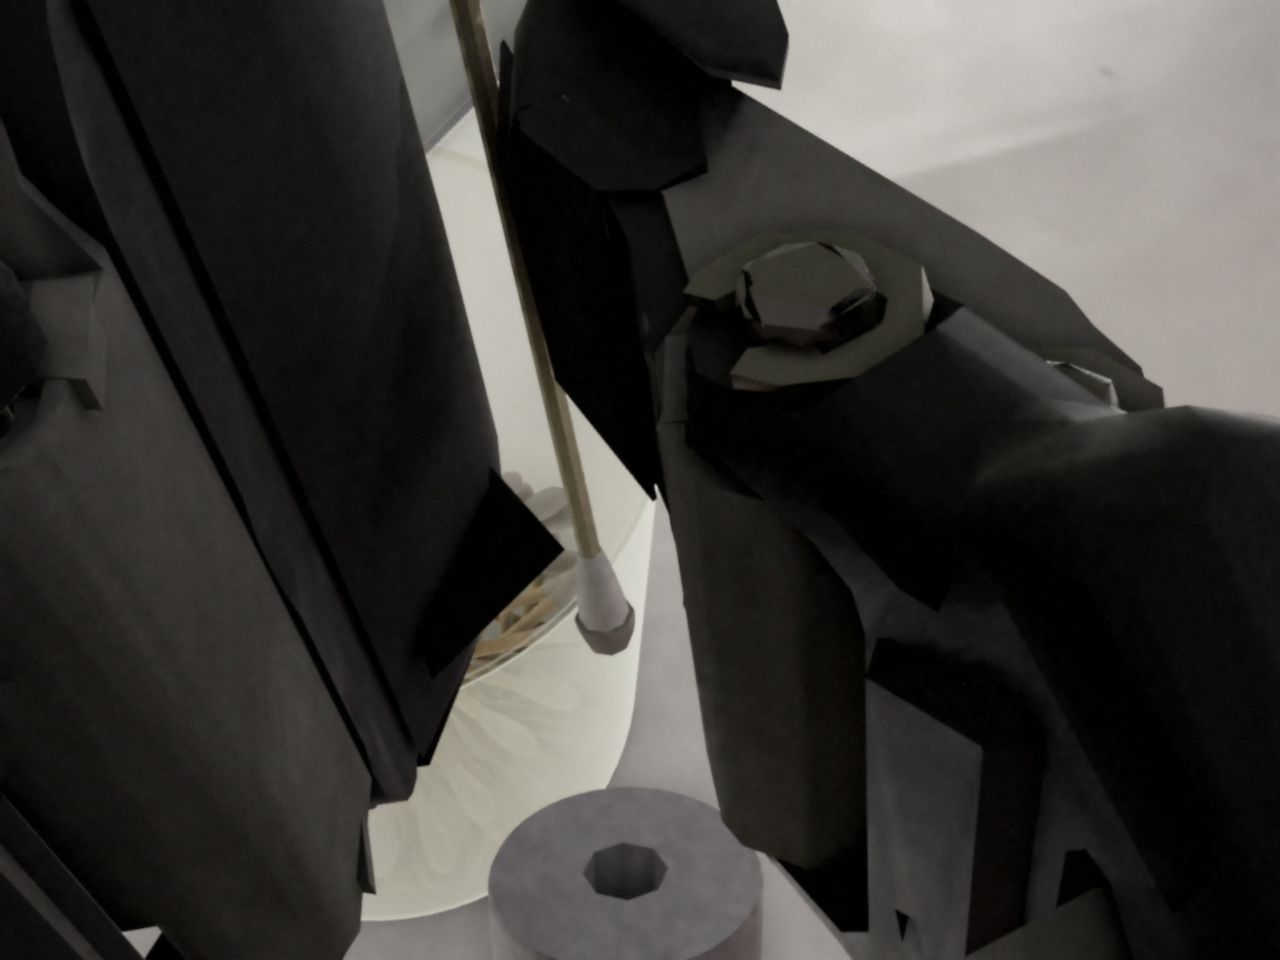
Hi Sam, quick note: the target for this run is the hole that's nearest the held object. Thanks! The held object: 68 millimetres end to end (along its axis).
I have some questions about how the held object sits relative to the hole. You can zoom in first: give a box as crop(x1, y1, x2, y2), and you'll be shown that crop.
crop(260, 280, 940, 960)
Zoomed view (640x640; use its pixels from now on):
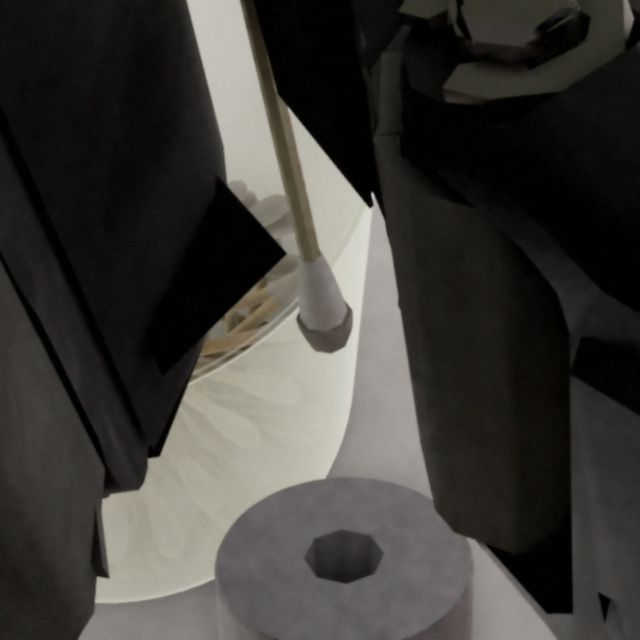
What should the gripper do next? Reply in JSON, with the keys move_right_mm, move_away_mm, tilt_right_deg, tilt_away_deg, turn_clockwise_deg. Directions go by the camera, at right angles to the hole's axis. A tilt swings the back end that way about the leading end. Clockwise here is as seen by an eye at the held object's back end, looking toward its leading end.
{"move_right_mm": 0.7, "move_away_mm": -4.1, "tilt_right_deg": 8, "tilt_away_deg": 15, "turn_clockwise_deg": 0}
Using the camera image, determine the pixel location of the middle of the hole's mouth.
(344, 555)
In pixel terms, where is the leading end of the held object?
(331, 345)
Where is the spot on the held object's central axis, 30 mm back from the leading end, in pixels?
(278, 115)
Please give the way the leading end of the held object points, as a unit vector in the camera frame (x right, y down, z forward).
[0.14, 0.76, 0.64]
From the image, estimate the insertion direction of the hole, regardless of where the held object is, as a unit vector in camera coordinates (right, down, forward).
[0.02, 0.91, 0.41]
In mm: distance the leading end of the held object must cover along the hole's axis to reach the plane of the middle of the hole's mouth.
24.0 mm
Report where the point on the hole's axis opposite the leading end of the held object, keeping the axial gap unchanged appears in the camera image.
(338, 367)
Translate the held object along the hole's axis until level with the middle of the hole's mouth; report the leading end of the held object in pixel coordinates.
(336, 530)
